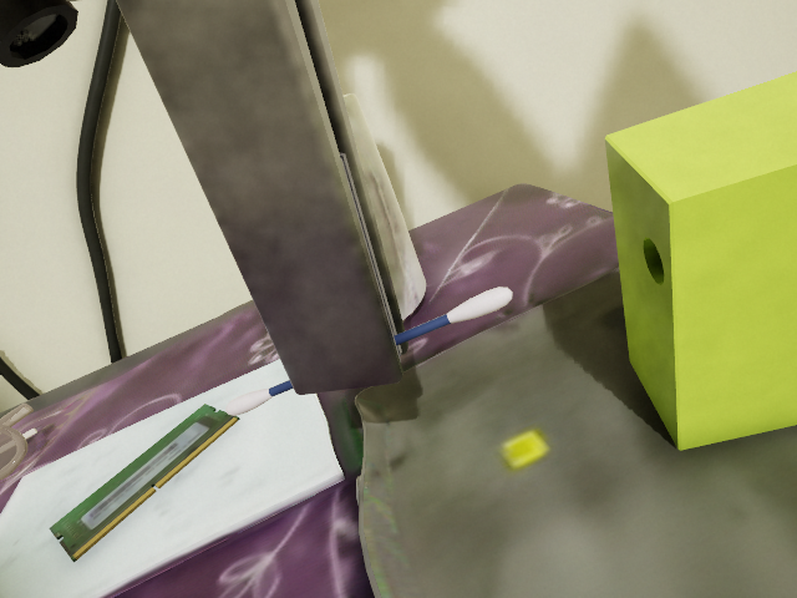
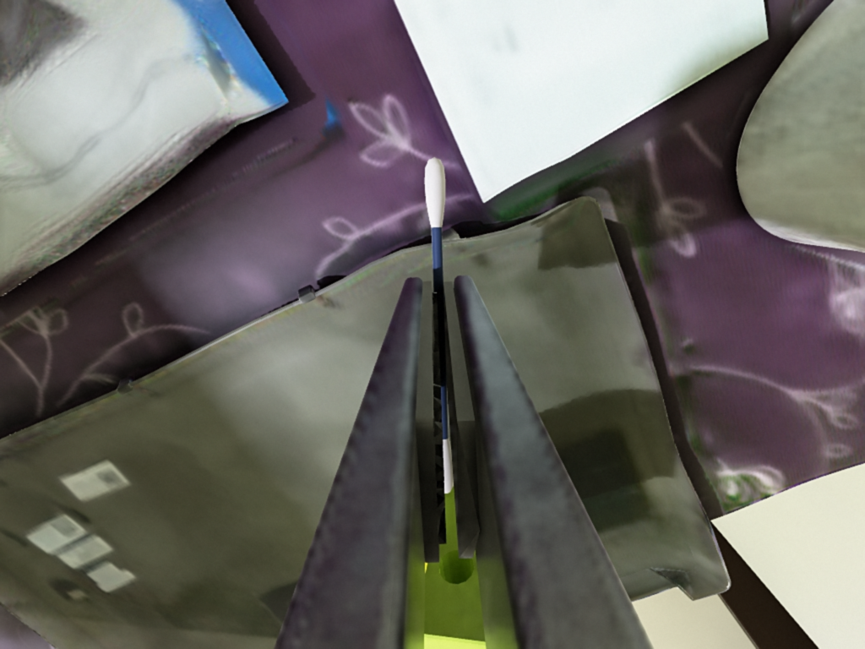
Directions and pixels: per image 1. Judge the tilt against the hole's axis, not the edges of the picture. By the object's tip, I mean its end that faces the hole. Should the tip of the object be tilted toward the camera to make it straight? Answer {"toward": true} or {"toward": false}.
{"toward": false}
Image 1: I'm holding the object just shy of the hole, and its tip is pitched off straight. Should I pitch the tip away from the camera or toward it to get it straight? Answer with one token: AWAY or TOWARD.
AWAY
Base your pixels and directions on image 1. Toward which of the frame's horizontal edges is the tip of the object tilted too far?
Toward the top edge
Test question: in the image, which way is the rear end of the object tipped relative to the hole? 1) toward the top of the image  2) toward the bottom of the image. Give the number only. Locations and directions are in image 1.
2
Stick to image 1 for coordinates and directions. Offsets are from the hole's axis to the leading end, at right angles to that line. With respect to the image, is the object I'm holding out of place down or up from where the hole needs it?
up
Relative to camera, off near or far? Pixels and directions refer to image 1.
Near
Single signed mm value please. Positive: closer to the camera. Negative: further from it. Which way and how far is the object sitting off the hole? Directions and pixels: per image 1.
0.9
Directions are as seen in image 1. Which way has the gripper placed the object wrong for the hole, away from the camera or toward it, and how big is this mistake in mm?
Toward the camera, 0.9 mm.
